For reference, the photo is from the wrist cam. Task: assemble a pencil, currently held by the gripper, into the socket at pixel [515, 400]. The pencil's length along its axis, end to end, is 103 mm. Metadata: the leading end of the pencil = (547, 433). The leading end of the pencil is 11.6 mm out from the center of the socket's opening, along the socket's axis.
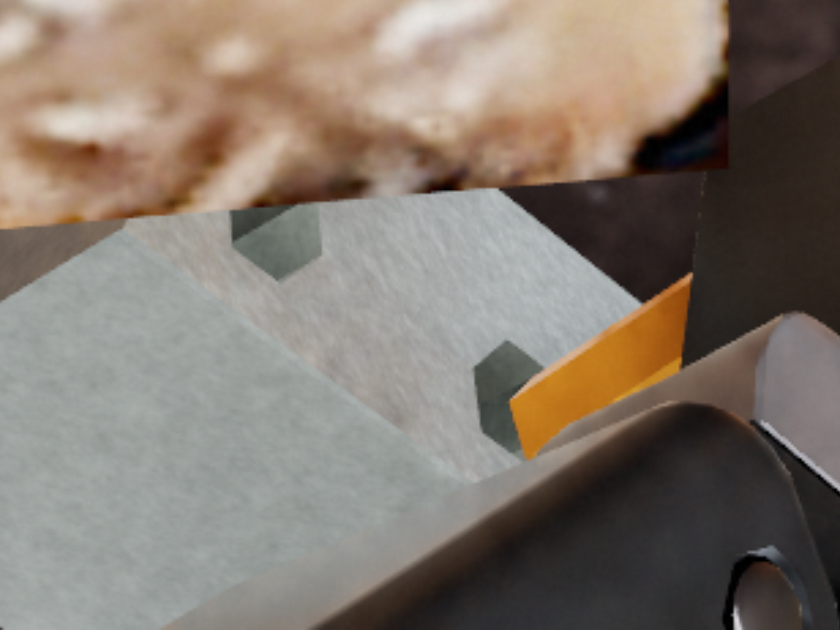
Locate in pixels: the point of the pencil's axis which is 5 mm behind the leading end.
(604, 396)
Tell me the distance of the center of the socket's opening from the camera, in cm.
17.0 cm
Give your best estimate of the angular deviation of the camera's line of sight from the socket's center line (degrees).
47
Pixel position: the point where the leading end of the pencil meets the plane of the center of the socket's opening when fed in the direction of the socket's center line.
(433, 486)
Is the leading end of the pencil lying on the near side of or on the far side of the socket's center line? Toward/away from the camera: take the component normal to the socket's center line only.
Near side
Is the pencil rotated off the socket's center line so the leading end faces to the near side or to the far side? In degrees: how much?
12° to the near side
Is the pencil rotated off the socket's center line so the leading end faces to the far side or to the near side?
Near side
